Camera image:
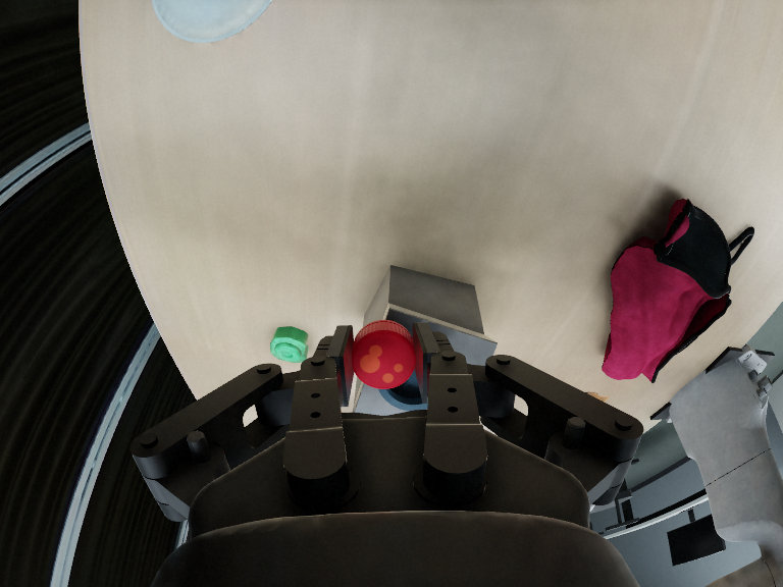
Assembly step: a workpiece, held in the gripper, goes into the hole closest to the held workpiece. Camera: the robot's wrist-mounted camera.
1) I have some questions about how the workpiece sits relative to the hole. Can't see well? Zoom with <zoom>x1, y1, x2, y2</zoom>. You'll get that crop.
<zoom>220, 220, 440, 440</zoom>
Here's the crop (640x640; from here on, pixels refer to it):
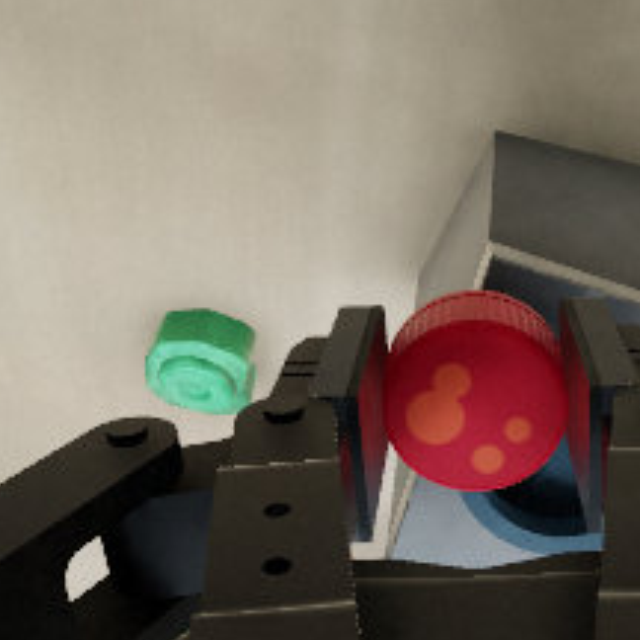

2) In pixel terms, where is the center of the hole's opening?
(565, 451)

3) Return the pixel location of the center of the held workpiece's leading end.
(474, 373)

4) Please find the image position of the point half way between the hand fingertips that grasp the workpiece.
(475, 374)

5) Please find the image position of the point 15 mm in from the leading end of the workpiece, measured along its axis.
(476, 410)

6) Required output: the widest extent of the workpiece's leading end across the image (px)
177 px

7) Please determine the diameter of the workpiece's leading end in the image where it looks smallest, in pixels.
163 px

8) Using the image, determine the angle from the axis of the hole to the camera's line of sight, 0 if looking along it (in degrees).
18°

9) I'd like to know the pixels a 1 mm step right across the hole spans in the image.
5.7

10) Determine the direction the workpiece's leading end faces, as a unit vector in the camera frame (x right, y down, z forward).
[-0.04, -0.21, 0.98]

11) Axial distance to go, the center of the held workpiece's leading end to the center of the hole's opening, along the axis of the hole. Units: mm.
5 mm

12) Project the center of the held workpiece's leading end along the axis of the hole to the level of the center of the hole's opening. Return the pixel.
(474, 367)

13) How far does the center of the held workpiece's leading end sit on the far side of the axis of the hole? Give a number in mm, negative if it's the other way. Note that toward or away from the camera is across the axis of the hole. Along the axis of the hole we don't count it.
-18

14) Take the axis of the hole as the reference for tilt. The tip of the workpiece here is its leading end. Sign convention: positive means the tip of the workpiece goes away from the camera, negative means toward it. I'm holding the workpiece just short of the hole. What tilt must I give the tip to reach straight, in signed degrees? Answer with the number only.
9

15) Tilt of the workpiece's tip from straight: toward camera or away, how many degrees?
Toward, 9°
